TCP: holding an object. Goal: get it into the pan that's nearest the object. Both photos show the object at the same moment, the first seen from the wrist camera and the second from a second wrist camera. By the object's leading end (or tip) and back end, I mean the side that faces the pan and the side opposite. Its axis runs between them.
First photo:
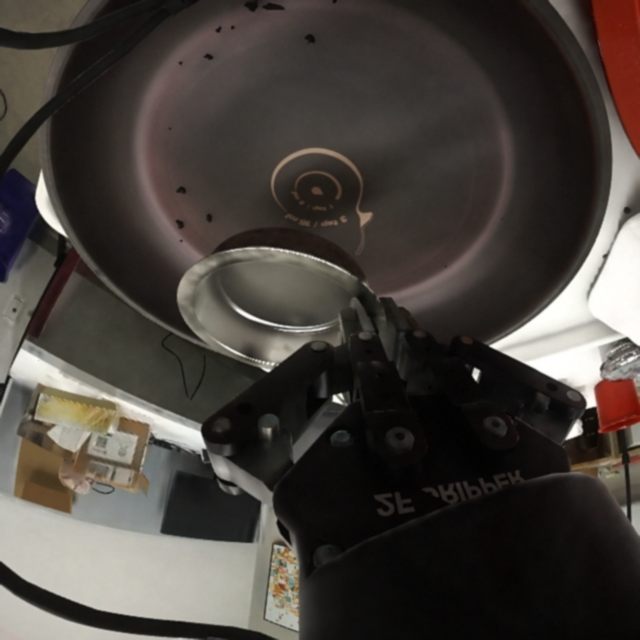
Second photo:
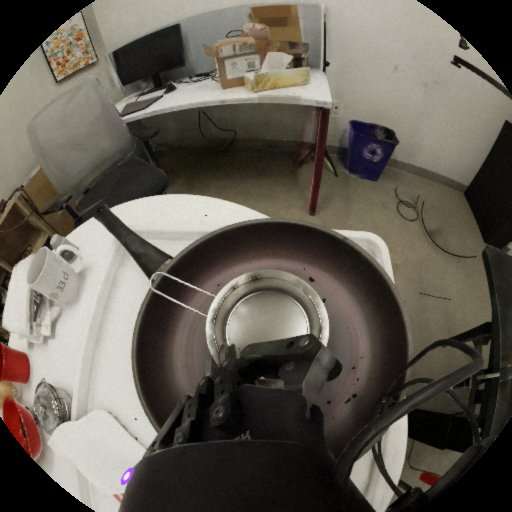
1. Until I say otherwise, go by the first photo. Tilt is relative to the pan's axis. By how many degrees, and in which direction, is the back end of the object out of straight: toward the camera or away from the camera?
3°, toward the camera
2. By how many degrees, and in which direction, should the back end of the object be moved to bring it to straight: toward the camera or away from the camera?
3°, away from the camera
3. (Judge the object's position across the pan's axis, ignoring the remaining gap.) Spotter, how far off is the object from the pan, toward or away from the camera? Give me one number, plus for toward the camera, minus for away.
-13.2 mm
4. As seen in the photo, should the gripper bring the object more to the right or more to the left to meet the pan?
It should bring it more to the right.
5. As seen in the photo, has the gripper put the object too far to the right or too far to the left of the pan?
It has put it too far to the left.
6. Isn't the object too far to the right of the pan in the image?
No
